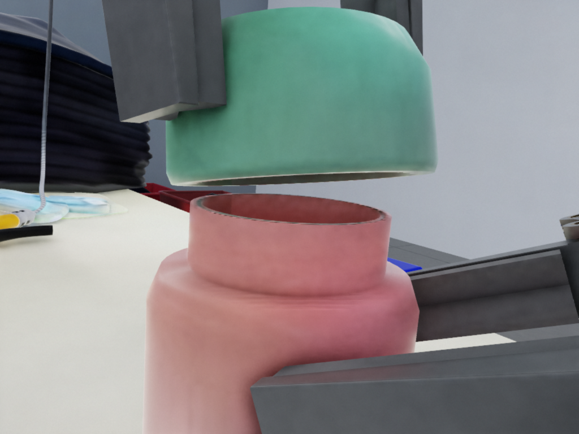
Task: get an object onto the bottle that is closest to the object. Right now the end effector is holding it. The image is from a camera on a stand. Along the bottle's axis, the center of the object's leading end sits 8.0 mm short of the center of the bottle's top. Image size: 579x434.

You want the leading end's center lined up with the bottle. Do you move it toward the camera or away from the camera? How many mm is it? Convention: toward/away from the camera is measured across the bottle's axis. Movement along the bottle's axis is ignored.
away, 1.4 mm
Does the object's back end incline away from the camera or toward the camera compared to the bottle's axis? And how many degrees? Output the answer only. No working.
away, 7.0°
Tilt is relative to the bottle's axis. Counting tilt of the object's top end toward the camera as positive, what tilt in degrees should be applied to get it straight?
7.0°
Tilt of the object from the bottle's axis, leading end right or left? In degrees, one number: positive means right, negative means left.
+7.3
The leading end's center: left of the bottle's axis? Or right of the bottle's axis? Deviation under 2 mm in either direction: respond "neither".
right
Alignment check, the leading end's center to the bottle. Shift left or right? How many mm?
left, 2.6 mm
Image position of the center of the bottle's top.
[292, 206]
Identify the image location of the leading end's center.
[303, 179]
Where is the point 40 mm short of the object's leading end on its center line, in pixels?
[296, 32]
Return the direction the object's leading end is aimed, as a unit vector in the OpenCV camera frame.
[0.05, 1.00, 0.04]
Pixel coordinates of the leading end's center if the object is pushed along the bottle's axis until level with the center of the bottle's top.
[301, 208]
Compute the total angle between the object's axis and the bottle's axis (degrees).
10.1°
